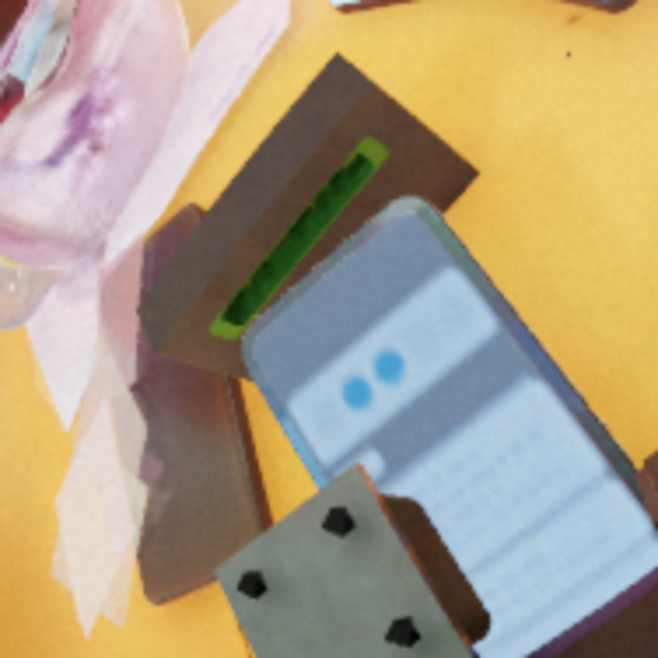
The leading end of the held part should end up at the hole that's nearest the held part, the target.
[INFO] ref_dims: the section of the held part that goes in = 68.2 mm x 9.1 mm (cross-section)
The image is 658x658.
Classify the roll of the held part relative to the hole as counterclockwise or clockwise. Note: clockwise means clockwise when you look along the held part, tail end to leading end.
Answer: Clockwise

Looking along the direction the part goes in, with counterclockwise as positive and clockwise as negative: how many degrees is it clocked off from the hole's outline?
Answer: -6°

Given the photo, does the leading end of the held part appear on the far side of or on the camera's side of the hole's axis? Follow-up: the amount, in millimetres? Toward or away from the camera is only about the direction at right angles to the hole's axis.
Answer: 16 mm to the camera's side

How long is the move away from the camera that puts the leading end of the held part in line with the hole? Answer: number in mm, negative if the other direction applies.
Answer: 16

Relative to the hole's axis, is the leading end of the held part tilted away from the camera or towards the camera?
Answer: Towards

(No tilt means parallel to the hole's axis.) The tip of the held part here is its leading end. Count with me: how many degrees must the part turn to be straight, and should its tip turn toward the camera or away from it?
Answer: 14 degrees, away from the camera.
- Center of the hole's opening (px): (295, 242)
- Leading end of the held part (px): (324, 266)
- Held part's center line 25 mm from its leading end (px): (371, 337)
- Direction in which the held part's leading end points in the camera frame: [-0.56, -0.75, 0.35]
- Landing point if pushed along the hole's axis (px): (280, 206)
